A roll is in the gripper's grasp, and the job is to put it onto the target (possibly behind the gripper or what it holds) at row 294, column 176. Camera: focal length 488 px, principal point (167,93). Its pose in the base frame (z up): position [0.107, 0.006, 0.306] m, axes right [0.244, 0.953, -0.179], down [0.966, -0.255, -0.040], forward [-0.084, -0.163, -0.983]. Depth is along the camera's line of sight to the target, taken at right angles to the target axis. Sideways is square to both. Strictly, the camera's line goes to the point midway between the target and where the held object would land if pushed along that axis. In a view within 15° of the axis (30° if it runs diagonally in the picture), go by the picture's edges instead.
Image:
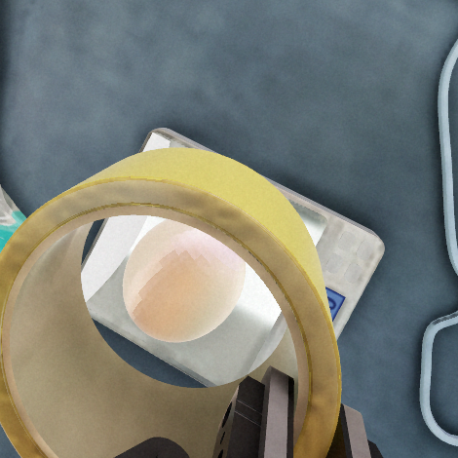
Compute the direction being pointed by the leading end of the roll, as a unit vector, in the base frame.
[-0.07, 0.07, -1.00]

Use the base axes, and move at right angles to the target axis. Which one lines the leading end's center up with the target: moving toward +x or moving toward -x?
+x

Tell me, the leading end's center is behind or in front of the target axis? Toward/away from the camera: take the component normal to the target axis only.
in front

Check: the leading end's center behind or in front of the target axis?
in front

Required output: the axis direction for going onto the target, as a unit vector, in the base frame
[0.00, 0.00, -1.00]

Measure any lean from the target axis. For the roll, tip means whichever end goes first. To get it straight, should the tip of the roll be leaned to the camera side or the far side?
Lean it 6° to the far side.

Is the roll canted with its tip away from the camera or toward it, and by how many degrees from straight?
Tip toward the camera, 6°

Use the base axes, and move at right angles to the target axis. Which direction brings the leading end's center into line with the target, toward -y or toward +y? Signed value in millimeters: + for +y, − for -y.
-5.7

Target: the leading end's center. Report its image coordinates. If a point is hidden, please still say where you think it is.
(181,281)

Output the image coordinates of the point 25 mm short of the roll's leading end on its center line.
(166,314)

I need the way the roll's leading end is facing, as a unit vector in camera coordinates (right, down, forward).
[0.22, -0.05, 0.97]

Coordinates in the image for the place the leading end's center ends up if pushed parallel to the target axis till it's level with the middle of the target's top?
(185,273)
